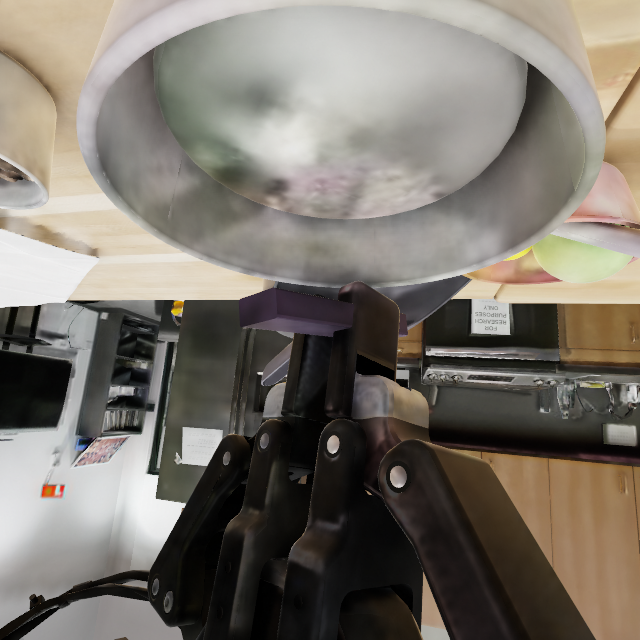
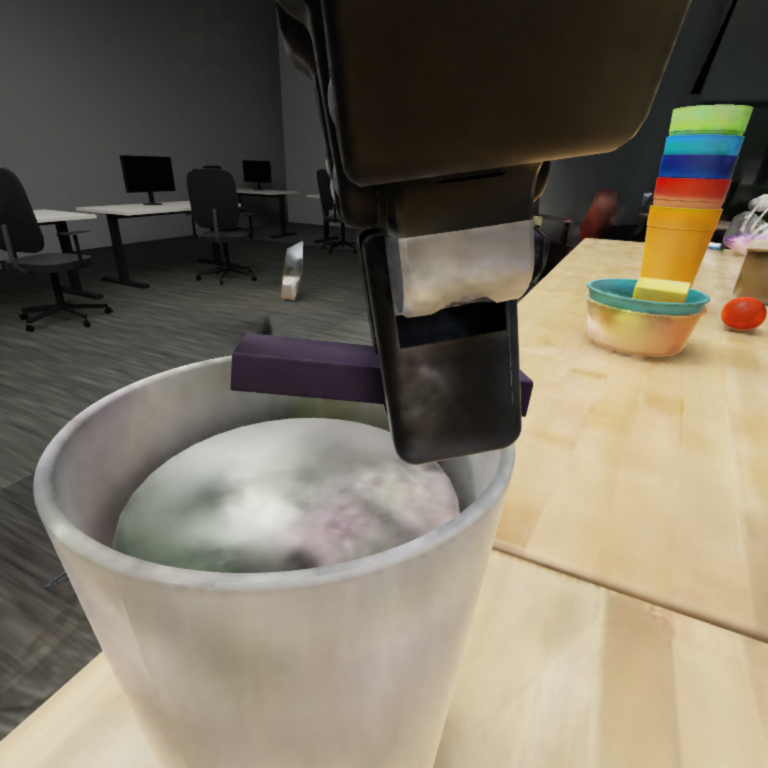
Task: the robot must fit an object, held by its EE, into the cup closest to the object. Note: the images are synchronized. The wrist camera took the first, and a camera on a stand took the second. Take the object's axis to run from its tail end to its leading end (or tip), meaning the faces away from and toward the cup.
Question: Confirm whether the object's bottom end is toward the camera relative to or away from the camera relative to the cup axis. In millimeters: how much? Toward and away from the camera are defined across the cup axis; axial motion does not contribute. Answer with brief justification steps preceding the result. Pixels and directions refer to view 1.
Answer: View 1: leading end at (333, 307), cup at (333, 215)
View 2: leading end at (379, 391), cup at (293, 420)
Let g be the gap along the axis, d the offset away from view 1's camera, and s the offset to the right in view 1
s ≈ 1.2 mm
In view 1 it looks 24.8 mm out along the axis: 0.89 g + 0.46 d = 24.8
In view 2 it looks 4.6 mm out along the axis: 0.88 g - 0.37 d + 0.3 s = 4.6
Solving: g = 15.2 mm, d = 24.6 mm
So: away, 24.6 mm

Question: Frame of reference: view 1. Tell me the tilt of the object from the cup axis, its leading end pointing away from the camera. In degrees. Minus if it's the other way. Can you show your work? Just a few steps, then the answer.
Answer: If it were straight, the object would be seen about 76° from end-on
It's seen about 77° from end-on
Its tail end leans 77 - 76 = 1° away from the camera, so its leading end points toward the camera
So: -1

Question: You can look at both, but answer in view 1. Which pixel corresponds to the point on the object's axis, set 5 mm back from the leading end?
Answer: (334, 324)

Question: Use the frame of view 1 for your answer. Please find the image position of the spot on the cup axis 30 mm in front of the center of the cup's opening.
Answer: (325, 346)

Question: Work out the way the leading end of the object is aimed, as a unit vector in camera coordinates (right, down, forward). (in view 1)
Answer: [-0.06, -0.98, 0.19]

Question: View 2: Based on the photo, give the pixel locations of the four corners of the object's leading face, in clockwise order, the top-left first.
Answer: (245, 366), (502, 391), (525, 418), (229, 391)

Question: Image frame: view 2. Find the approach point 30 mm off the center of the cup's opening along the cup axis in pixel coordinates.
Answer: (286, 294)

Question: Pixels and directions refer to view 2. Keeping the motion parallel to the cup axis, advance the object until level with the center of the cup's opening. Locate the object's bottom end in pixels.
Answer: (377, 457)

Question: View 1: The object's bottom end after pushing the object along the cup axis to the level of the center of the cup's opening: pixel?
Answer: (336, 256)
